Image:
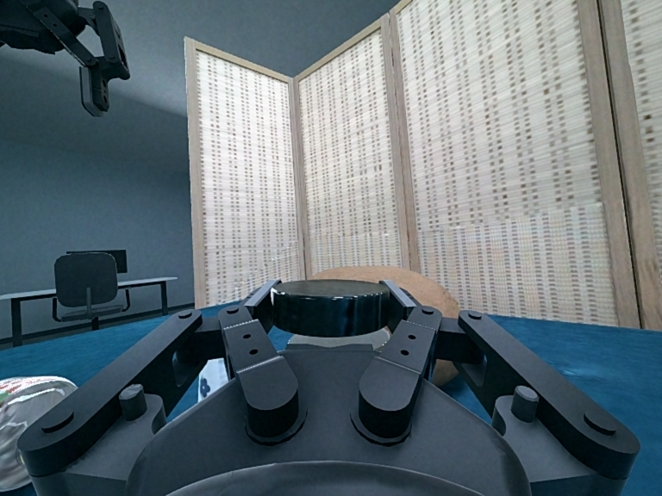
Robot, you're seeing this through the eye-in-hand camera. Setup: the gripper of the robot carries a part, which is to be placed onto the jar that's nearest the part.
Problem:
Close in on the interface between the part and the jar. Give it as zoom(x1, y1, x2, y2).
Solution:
zoom(230, 280, 420, 470)
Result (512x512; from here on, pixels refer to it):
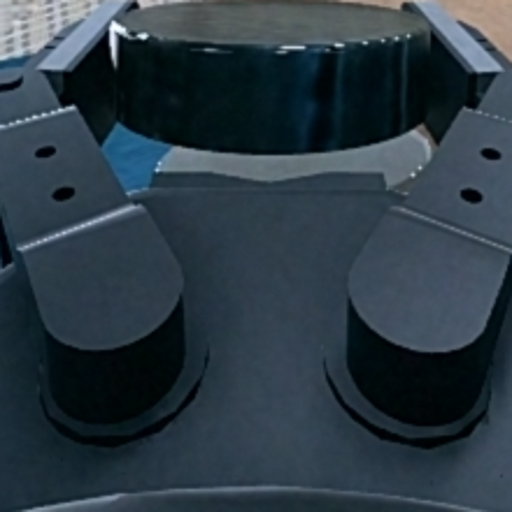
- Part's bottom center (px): (269, 99)
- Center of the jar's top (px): (292, 149)
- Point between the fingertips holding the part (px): (270, 35)
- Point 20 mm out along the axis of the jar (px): (284, 55)
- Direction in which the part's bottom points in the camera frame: [-0.01, 1.00, -0.01]
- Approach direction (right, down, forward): [0.09, 1.00, -0.03]
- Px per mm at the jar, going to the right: 4.7
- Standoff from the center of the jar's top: 12 mm
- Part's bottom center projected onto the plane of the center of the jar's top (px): (274, 155)
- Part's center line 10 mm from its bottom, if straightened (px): (265, 51)
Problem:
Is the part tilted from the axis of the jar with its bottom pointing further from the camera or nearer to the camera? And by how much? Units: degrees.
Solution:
1° further
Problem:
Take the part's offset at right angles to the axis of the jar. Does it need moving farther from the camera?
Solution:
Yes.
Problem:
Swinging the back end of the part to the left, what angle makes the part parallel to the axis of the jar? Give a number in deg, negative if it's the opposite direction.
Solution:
5
